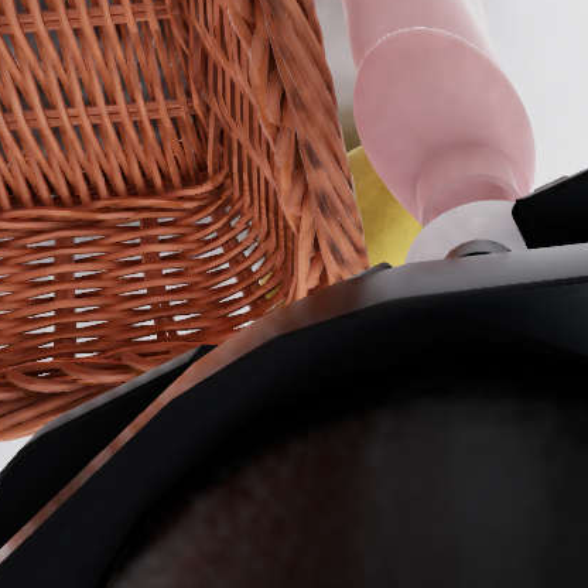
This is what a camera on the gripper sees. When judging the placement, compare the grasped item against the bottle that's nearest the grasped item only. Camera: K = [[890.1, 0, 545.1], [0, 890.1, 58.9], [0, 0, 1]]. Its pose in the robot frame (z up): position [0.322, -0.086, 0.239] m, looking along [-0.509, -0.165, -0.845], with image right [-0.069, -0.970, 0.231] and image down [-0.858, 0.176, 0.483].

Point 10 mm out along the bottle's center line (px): (481, 250)
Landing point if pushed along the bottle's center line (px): (472, 212)
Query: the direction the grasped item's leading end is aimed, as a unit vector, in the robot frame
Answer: [-0.07, -0.06, -1.00]
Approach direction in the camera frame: [-0.23, -0.48, 0.84]
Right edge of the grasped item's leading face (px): (565, 245)
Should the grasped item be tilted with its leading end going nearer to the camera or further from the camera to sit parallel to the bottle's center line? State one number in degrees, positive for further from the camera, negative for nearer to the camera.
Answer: -4.1
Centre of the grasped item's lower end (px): (486, 265)
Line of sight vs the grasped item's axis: 39.4 degrees
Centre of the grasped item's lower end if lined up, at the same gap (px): (486, 268)
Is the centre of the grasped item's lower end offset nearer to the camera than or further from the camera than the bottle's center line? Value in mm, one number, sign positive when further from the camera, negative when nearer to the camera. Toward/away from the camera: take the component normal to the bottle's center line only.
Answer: -0.6
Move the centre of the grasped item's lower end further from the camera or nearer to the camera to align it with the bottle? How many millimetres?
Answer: 0.6 mm further
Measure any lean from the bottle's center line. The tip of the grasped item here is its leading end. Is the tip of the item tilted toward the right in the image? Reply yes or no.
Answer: yes
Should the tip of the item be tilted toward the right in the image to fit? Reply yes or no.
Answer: no
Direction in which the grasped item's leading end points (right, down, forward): [-0.17, -0.43, 0.88]
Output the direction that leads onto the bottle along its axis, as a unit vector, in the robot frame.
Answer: [0.00, 0.00, -1.00]
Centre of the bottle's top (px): (472, 215)
